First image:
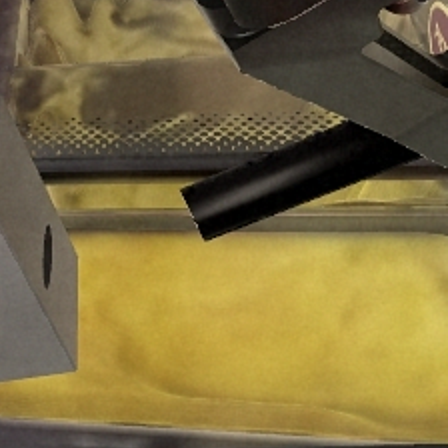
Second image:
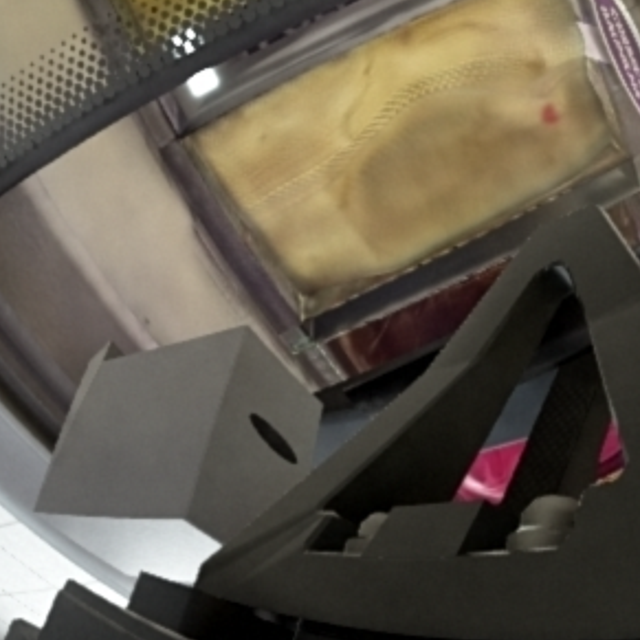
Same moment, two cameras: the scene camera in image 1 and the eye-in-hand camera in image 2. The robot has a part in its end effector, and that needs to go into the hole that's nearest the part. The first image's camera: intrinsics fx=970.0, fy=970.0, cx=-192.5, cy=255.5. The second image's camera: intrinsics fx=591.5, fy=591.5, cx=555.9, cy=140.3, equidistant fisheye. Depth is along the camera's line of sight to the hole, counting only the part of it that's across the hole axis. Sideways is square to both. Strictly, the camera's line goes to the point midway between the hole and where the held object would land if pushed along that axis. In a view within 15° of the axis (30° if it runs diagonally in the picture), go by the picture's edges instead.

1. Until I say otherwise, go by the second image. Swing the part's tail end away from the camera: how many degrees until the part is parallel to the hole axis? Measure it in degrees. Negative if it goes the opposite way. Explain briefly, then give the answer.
If it were straight, the part would be seen about 61° from end-on
It's seen about 50° from end-on
Its tail end leans 61 - 50 = 11° closer to the camera, so its leading end points farther from the camera
So: 11
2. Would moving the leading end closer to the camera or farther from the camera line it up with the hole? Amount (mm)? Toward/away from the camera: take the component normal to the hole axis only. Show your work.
The second image: leading end at (371, 411), hole at (274, 439)
The first image: leading end at (191, 214), hole at (47, 256)
Let g be the gap along the axis, d the offset away from the second image's camera, and s the offset downward in the second image
s ≈ -2.3 mm
In the second image it looks 21.1 mm out along the axis: 0.78 g + 0.62 d + 0.01 s = 21.1
In the first image it looks -2.4 mm across the axis (down is positive): 1.0 d - 0.09 s = -2.4
Solving: g = 29.2 mm, d = -2.6 mm
So: Farther, 2.6 mm
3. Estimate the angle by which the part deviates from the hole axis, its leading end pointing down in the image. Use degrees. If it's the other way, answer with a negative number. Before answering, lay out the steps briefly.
Leading end at (371, 411)
30 mm back along its center line: (486, 363)
If it were straight, that would be at (505, 379)
The difference has a component of 19.4 px up in the image
At about 5.26 px/mm, that's 19.4 / 5.26 = 3.7 mm
Its tail end leans asin(3.7 / 30) = 7° that way, so its leading end points down in the image
So: 7
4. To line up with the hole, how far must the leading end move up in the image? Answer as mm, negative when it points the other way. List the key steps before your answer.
Leading end at (371, 411), hole at (274, 439)
Gap along the axis ≈ 29.1 mm
Pushed straight in, it lands at (265, 431)
Its miss has a component of 9.9 px up in the image
Scale that way ≈ 4.32 px/mm
Offset = 9.9 / 4.32 = 2.3 mm
So: -2.3
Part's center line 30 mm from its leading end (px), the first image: (350, 151)
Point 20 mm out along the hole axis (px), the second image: (344, 427)
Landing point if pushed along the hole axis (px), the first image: (48, 244)
